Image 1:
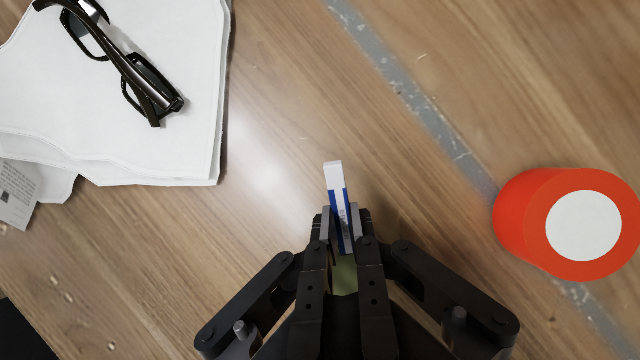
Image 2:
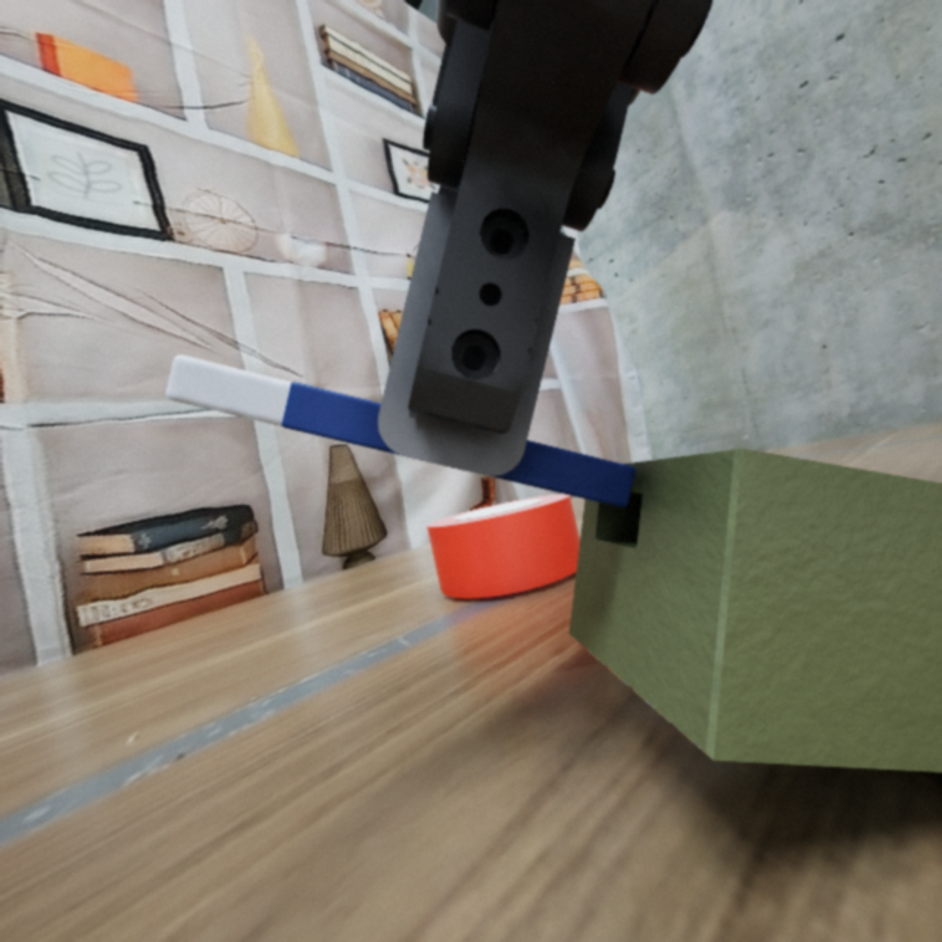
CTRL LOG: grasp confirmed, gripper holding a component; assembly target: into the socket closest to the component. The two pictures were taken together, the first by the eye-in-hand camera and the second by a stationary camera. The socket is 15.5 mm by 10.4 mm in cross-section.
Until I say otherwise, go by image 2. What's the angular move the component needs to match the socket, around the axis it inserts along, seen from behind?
5.2 degrees counterclockwise
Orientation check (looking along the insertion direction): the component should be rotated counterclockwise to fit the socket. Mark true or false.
True
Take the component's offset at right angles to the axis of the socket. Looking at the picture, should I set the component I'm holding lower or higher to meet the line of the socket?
lower
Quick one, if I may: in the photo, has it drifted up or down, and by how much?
Up, 5 mm
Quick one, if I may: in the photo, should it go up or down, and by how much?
Down, 5 mm
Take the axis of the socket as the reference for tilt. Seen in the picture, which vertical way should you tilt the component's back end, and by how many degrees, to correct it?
Down, 4.7°
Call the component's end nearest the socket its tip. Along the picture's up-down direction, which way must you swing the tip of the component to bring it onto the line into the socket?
Upward
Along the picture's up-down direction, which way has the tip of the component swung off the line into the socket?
Downward
